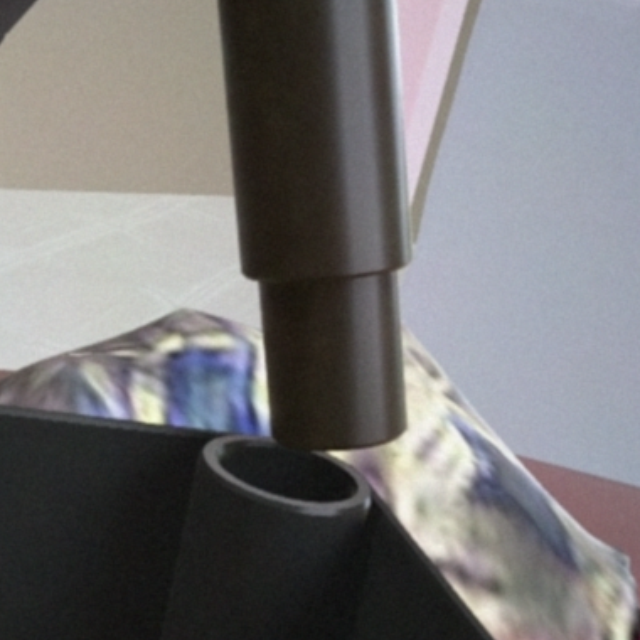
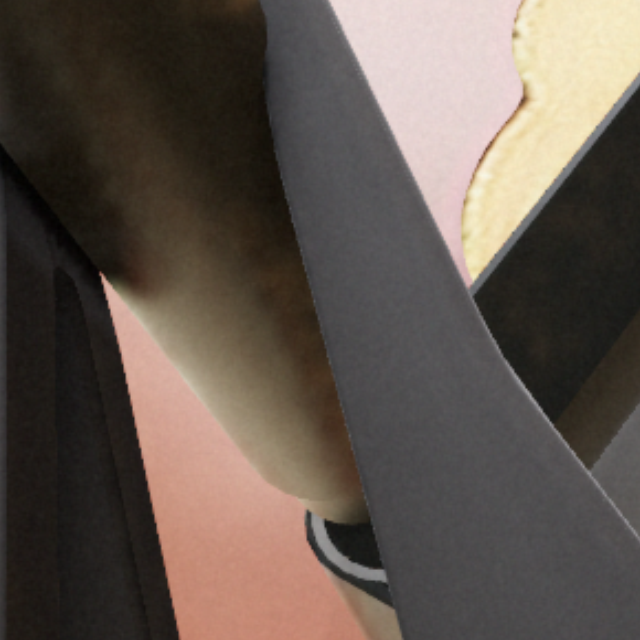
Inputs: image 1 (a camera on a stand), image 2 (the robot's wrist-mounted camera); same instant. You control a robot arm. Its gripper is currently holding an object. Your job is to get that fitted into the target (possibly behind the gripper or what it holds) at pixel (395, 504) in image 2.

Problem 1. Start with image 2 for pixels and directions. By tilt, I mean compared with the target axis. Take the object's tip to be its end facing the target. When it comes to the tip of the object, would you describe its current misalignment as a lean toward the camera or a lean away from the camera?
Away
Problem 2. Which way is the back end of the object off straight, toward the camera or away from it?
Toward the camera, by 19°.
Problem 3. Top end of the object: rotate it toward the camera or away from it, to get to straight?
Away
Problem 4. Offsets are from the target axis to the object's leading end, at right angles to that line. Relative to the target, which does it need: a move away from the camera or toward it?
toward
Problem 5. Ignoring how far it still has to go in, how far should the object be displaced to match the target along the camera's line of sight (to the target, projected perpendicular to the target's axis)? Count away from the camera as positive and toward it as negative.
-3.9 mm
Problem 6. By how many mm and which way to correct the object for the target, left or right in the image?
1.9 mm right
